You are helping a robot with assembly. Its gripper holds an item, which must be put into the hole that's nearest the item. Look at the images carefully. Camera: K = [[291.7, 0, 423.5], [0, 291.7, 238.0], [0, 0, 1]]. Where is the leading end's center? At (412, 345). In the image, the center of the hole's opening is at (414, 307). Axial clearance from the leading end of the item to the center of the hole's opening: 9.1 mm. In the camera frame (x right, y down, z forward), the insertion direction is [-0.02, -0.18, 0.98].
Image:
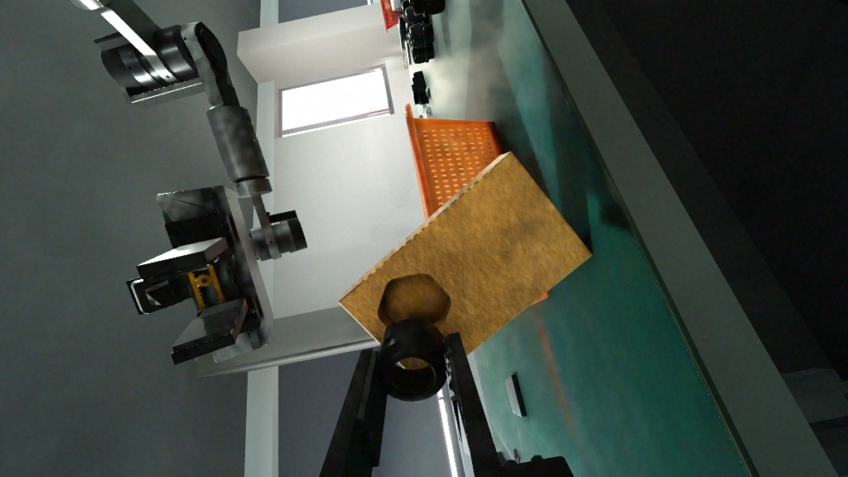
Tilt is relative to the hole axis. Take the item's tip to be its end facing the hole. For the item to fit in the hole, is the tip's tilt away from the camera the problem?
No

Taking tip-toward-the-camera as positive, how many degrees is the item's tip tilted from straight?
5.2 degrees

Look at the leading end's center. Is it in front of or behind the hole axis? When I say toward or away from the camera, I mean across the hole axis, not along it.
Behind

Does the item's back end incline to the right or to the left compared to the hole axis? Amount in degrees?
Left, 0.1°

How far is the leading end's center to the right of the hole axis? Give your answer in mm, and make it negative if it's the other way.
-0.4

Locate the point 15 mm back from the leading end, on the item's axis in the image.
(412, 362)

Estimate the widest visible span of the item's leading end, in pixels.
64 px

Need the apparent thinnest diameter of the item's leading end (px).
55 px

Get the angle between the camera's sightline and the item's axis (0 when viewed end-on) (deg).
35.6°

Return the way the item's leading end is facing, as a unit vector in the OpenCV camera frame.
[-0.02, -0.27, 0.96]

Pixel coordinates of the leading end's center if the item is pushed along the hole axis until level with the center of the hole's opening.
(413, 338)

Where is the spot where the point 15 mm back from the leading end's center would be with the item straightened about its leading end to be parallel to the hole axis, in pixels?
(412, 360)
